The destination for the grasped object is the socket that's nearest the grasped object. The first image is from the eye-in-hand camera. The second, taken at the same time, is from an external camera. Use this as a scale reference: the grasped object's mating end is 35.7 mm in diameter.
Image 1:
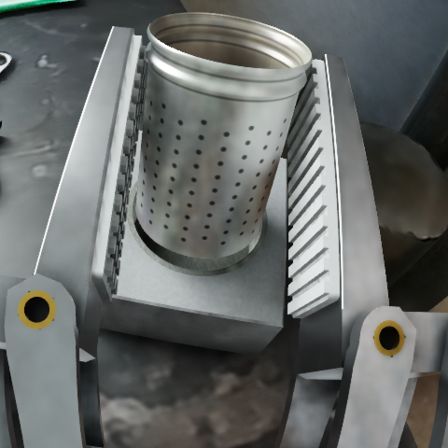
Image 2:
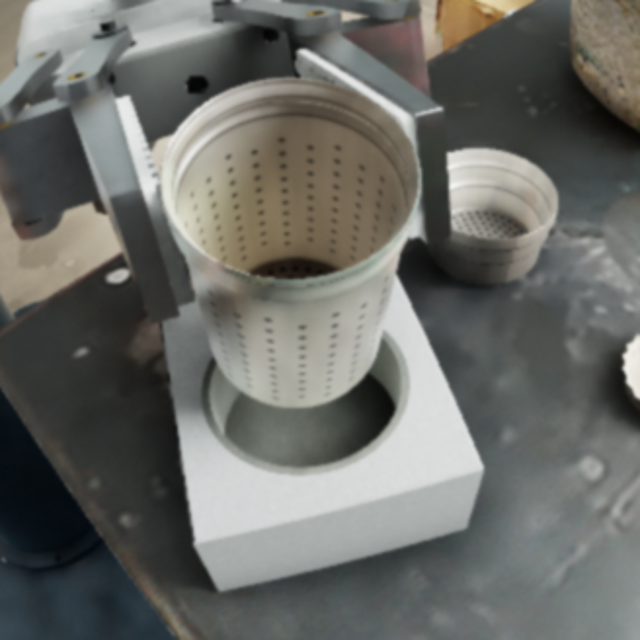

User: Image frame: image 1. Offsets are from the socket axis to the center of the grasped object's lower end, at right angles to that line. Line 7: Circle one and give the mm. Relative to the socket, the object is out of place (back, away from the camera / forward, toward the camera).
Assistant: Forward, toward the camera, 7.7 mm

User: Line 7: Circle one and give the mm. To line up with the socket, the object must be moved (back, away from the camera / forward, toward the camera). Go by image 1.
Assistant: Back, away from the camera, 7.7 mm

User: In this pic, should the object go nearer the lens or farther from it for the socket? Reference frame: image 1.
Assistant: Farther

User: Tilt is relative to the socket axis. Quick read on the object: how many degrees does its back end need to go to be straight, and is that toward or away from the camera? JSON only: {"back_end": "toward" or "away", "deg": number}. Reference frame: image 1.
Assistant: {"back_end": "toward", "deg": 15.3}
